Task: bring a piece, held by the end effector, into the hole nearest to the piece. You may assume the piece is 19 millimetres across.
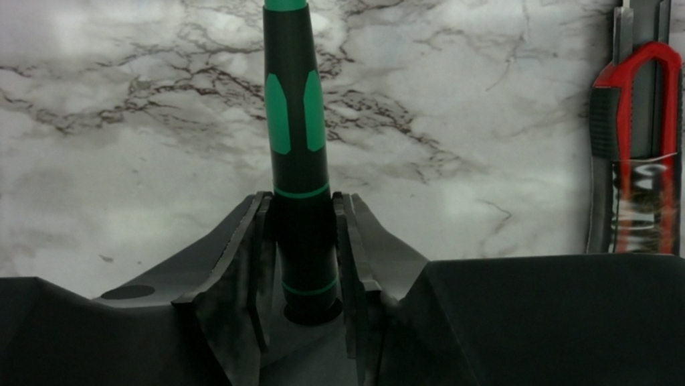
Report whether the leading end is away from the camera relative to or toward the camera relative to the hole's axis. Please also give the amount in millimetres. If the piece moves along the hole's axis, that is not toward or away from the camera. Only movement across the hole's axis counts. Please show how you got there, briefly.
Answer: Leading end at (311, 298), hole at (313, 308)
Gap along the axis ≈ 2.2 mm
Pushed straight in, it lands at (312, 303)
Its miss has a component of 4.8 px away from the camera
Scale that way ≈ 1.52 px/mm
Offset = 4.8 / 1.52 = 3.2 mm
Answer: Away, 3.2 mm

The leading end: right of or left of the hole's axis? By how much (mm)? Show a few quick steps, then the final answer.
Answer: Leading end at (311, 298), hole at (313, 308)
Gap along the axis ≈ 2.2 mm
Pushed straight in, it lands at (312, 303)
Its miss has a component of 1.0 px left
Scale that way ≈ 2.93 px/mm
Offset = 1.0 / 2.93 = 0.3 mm
Answer: Left, 0.3 mm

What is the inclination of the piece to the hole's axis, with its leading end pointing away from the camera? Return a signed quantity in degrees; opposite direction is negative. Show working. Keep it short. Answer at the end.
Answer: If it were straight, the piece would be seen about 60° from end-on
It's seen about 43° from end-on
Its tail end leans 60 - 43 = 17° toward the camera, so its leading end points away from the camera
Answer: 17

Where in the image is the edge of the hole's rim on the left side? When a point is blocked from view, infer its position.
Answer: (283, 311)

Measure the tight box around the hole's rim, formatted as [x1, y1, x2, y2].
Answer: [283, 293, 343, 325]

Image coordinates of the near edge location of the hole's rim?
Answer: (314, 325)

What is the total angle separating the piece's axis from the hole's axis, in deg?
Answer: 17°
